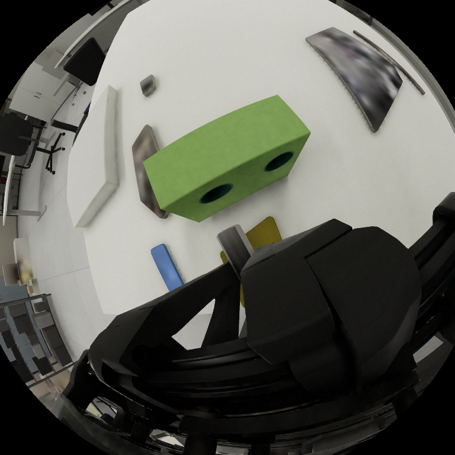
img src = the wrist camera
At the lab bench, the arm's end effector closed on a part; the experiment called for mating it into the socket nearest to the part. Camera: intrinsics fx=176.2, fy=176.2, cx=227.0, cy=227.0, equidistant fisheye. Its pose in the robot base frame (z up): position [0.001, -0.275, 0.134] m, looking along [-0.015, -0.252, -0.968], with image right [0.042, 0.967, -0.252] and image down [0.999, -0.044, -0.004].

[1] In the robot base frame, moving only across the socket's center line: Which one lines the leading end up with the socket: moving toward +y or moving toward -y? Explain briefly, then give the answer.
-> Move to the right ≈ 4.1 mm, along [-0.43, 0.88, -0.21]
Move further from the camera ≈ -0.2 mm, along [0.09, -0.19, -0.98]
y: 4.1 × 0.88 + -0.2 × -0.19 = 3.6 mm
So: +y
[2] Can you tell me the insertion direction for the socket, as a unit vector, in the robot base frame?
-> [-0.90, -0.43, 0.00]
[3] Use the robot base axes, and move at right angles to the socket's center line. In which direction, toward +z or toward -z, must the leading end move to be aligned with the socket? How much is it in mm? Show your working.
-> Move to the right ≈ 4.1 mm, along [-0.43, 0.88, -0.21]
Move further from the camera ≈ -0.2 mm, along [0.09, -0.19, -0.98]
z: 4.1 × -0.21 + -0.2 × -0.98 = -0.7 mm
So: 0.7 mm -z
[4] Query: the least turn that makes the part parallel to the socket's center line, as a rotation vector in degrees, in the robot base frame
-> [1, -2, 0]
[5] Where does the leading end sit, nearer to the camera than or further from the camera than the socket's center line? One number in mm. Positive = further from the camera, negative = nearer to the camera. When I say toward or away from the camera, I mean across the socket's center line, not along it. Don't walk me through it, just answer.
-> 0.2
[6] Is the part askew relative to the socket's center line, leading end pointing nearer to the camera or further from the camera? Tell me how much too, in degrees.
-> 2° nearer
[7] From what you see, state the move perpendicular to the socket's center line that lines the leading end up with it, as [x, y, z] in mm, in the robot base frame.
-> [-1.8, 3.6, -0.6]
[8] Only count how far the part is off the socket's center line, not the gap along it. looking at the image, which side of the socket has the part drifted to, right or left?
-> left
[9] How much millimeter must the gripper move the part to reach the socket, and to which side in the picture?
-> 4.1 mm to the right
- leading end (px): [227, 229]
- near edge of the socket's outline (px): [213, 188]
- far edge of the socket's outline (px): [218, 198]
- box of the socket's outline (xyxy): [200, 184, 231, 203]
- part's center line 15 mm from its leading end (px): [239, 251]
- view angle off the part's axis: 85°
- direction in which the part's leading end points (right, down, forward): [-0.47, -0.88, 0.09]
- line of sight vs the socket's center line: 72°
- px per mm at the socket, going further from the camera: 0.5
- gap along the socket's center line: 22.5 mm
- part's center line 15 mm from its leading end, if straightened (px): [238, 251]
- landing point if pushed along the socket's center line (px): [210, 197]
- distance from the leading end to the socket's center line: 4.1 mm
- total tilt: 2°
